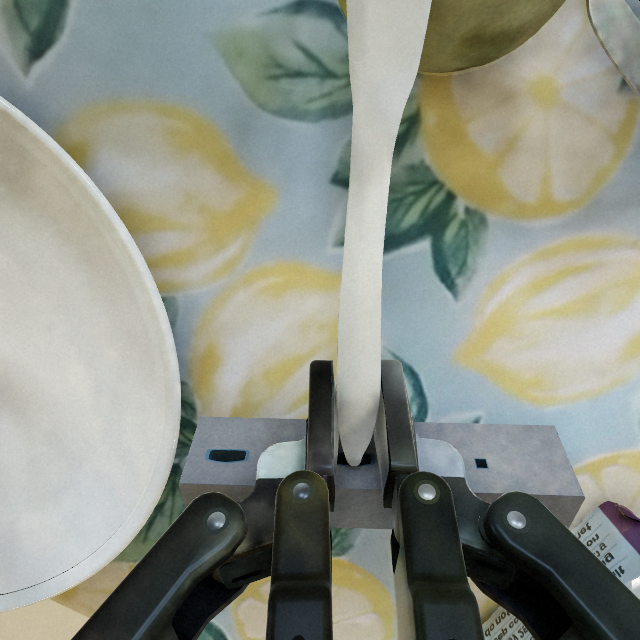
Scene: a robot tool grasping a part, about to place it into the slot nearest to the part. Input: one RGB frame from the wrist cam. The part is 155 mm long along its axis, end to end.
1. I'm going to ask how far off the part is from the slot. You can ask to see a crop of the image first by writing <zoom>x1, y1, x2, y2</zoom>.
<zoom>280, 370, 430, 520</zoom>
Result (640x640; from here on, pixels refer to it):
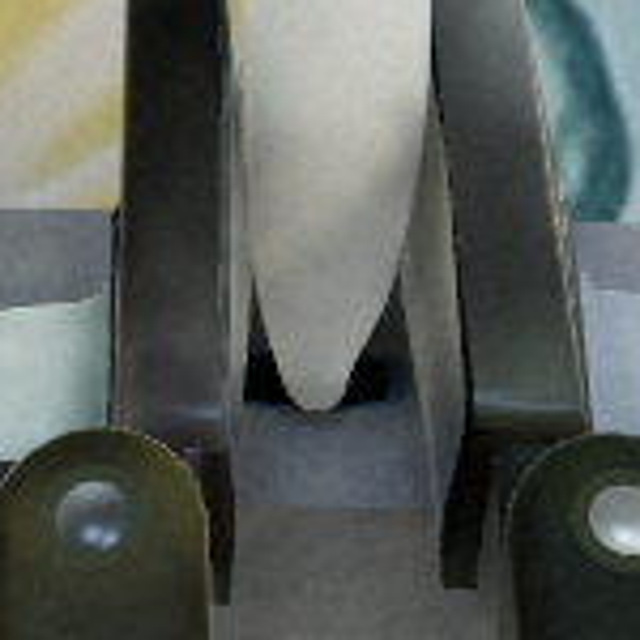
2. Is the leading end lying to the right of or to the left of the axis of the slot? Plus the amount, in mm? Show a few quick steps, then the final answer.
Leading end at (314, 396), slot at (310, 382)
Gap along the axis ≈ 1.9 mm
Pushed straight in, it lands at (313, 412)
Its miss has a component of 4.5 px right
Scale that way ≈ 13.78 px/mm
Offset = 4.5 / 13.78 = 0.3 mm
Final answer: 0.3 mm right
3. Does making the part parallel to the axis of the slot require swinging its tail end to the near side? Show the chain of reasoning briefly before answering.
If it were straight, the part would be seen about 36° from end-on
It's seen about 42° from end-on
Its tail end leans 42 - 36 = 6° to the far side, so its leading end points to the near side
Final answer: Yes
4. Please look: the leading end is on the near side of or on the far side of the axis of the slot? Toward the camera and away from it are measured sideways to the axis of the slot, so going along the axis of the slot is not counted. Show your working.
Leading end at (314, 396), slot at (310, 382)
Gap along the axis ≈ 1.9 mm
Pushed straight in, it lands at (313, 412)
Its miss has a component of 29.5 px to the near side
Scale that way ≈ 11.51 px/mm
Offset = 29.5 / 11.51 = 2.6 mm
Final answer: Near side
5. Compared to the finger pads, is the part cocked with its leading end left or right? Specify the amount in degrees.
1° left
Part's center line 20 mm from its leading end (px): (327, 189)
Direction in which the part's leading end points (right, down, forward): [-0.01, 0.85, 0.53]
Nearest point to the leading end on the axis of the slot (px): (311, 366)
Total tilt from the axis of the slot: 5°
